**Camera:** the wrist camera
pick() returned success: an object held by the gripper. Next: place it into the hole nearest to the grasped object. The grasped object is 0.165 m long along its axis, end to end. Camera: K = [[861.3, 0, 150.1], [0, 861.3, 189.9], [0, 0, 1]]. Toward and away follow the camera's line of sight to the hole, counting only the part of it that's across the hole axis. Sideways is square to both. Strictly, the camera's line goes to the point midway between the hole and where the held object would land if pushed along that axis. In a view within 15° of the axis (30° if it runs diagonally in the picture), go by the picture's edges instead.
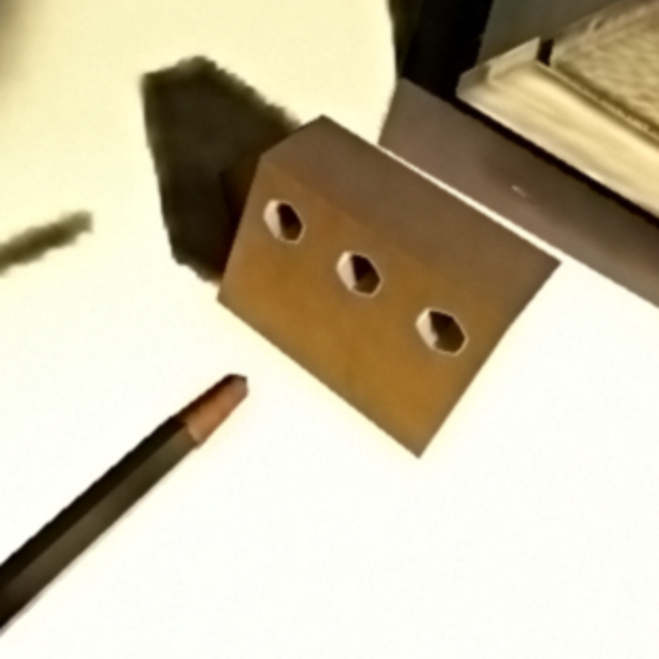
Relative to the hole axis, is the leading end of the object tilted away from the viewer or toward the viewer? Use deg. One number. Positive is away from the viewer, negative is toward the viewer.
-1

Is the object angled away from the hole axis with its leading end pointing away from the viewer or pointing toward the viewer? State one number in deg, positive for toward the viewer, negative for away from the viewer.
1

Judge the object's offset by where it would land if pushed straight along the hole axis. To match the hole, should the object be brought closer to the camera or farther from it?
Closer

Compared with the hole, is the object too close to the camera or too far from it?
Too far

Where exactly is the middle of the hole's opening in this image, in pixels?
(358, 273)

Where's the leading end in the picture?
(247, 376)

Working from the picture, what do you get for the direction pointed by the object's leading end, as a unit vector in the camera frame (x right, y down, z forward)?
[0.68, -0.42, 0.60]

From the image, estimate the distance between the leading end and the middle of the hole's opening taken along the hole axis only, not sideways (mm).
35

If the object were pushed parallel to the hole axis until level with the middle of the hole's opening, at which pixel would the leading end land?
(348, 283)

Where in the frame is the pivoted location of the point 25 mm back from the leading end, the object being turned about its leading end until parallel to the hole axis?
(155, 460)
